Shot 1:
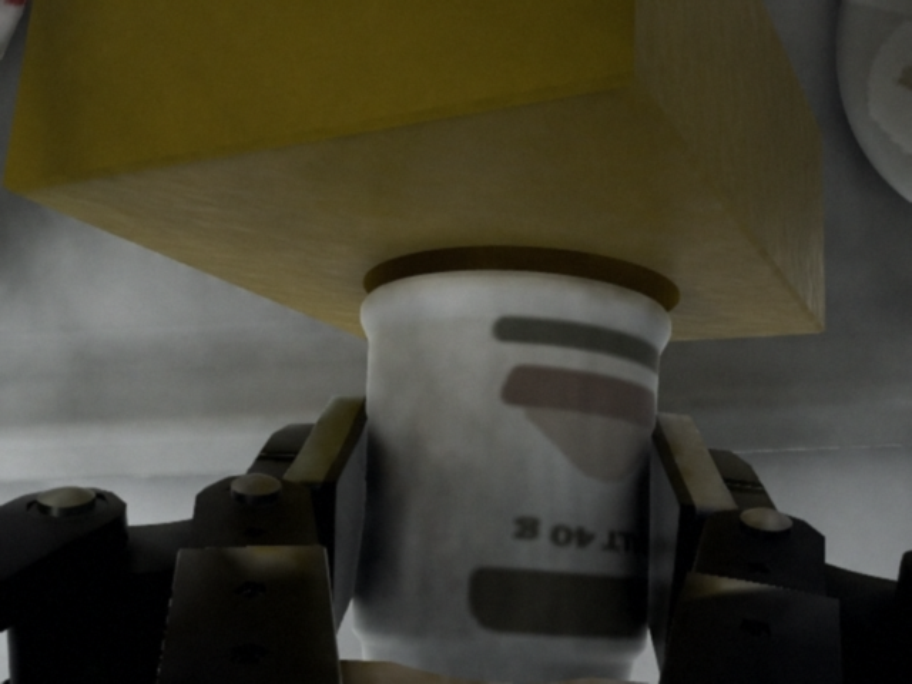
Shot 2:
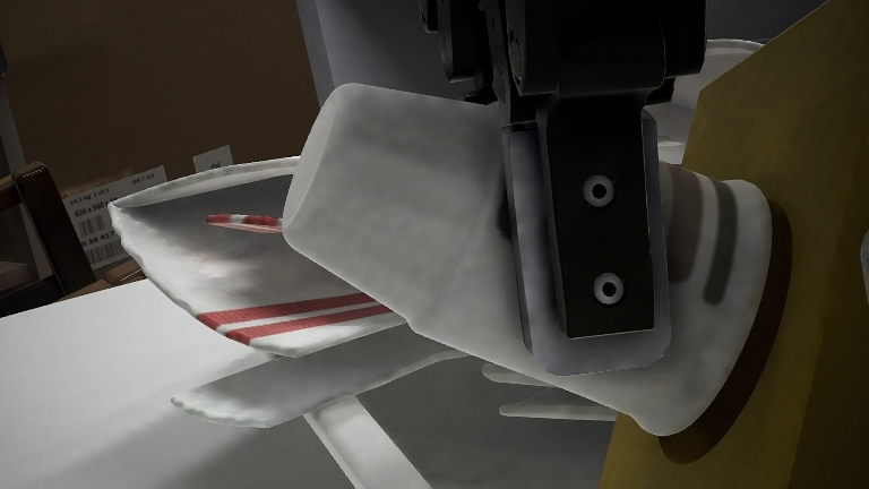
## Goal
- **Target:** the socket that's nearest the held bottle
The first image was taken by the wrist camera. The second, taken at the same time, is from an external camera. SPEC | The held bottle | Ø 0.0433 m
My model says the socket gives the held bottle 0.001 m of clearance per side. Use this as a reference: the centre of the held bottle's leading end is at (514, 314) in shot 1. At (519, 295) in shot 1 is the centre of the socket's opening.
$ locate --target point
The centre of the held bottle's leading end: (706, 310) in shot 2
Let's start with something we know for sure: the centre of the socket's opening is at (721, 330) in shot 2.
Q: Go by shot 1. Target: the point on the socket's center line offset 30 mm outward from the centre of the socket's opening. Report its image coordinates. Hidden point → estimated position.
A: (509, 505)

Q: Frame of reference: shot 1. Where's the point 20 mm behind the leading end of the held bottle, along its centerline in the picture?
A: (507, 455)

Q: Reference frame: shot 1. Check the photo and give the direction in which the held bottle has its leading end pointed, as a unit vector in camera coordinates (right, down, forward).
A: [0.06, -0.97, 0.23]

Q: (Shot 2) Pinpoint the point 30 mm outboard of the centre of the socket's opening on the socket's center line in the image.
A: (553, 268)

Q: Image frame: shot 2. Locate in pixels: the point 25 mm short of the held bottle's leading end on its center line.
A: (566, 257)

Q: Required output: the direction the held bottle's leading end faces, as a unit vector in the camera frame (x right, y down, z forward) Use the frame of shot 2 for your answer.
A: [0.92, 0.34, 0.21]

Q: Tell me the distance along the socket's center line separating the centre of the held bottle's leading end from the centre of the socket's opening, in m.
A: 0.003

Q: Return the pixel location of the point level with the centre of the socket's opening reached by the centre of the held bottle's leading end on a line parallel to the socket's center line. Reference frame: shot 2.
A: (725, 317)

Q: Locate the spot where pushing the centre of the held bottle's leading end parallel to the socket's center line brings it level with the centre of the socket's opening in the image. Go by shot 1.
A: (516, 290)

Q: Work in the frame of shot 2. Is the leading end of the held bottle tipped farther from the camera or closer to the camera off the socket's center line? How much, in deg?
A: 0°

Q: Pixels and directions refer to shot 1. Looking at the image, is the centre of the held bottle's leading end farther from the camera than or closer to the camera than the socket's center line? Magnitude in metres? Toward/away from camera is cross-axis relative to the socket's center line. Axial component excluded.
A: 0.002 m closer

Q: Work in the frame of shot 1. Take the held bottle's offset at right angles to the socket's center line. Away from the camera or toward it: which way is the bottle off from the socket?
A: toward
